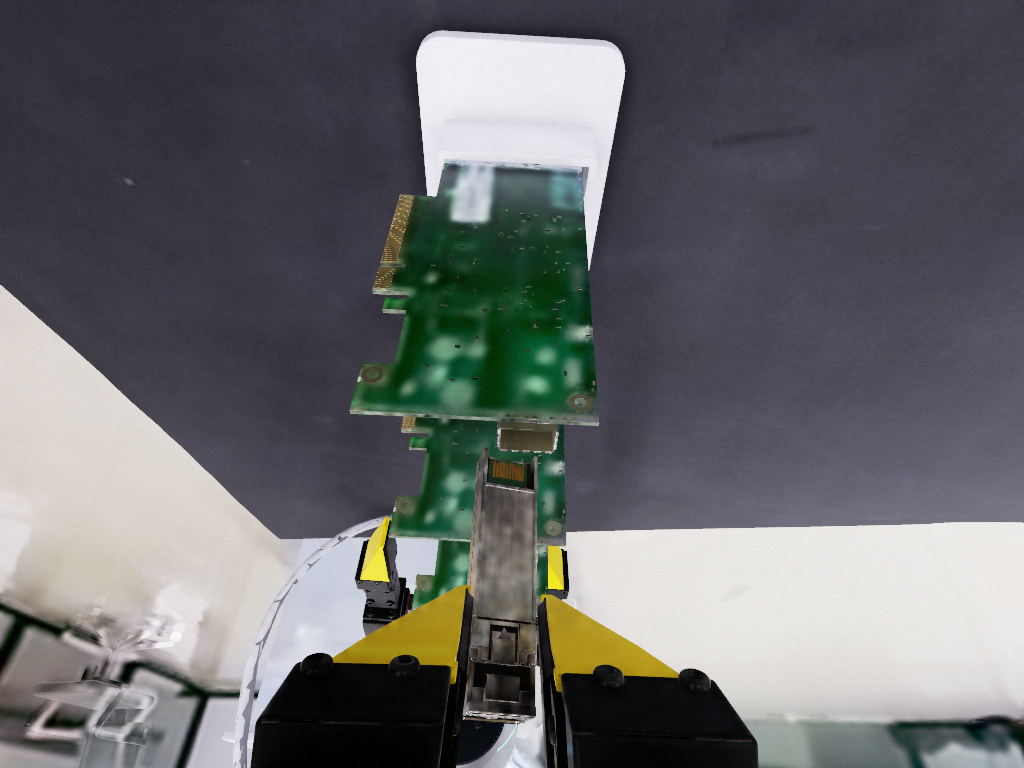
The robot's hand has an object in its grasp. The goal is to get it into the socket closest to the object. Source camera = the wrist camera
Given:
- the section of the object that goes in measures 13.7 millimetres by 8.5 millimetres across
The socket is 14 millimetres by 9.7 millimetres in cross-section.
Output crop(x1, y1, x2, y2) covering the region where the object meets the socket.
crop(320, 320, 670, 670)
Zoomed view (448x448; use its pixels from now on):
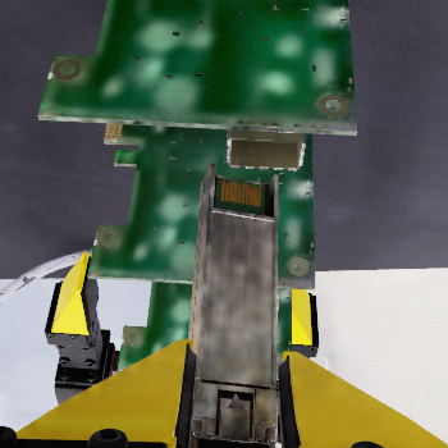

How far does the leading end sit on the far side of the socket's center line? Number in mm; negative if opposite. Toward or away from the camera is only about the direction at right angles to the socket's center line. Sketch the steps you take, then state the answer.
Leading end at (239, 175), socket at (265, 154)
Gap along the axis ≈ 6.3 mm
Pushed straight in, it lands at (241, 148)
Its miss has a component of 4.4 px toward the camera
Scale that way ≈ 2.77 px/mm
Offset = 4.4 / 2.77 = 1.6 mm
So: -1.6

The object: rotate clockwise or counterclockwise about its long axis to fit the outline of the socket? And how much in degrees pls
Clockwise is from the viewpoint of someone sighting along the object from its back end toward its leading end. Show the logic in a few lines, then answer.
Across its leading end, its midline runs from (205, 169) to (273, 181)
Matched to the socket, that would run from (204, 173) to (274, 177)
So it's rolled about 15° clockwise
So: Counterclockwise, 15°

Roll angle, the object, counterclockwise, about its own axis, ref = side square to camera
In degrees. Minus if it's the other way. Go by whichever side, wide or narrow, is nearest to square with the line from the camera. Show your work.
Across its leading end, its midline runs from (205, 169) to (273, 181)
Square to the camera, that would run from (204, 173) to (274, 177)
So it's rolled about 15° clockwise
So: -15

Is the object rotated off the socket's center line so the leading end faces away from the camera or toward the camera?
Toward

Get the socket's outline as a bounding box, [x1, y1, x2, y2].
[230, 138, 302, 168]

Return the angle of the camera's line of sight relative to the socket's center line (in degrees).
56°

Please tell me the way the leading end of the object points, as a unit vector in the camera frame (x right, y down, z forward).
[0.04, -0.81, 0.58]

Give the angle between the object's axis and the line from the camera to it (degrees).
62°
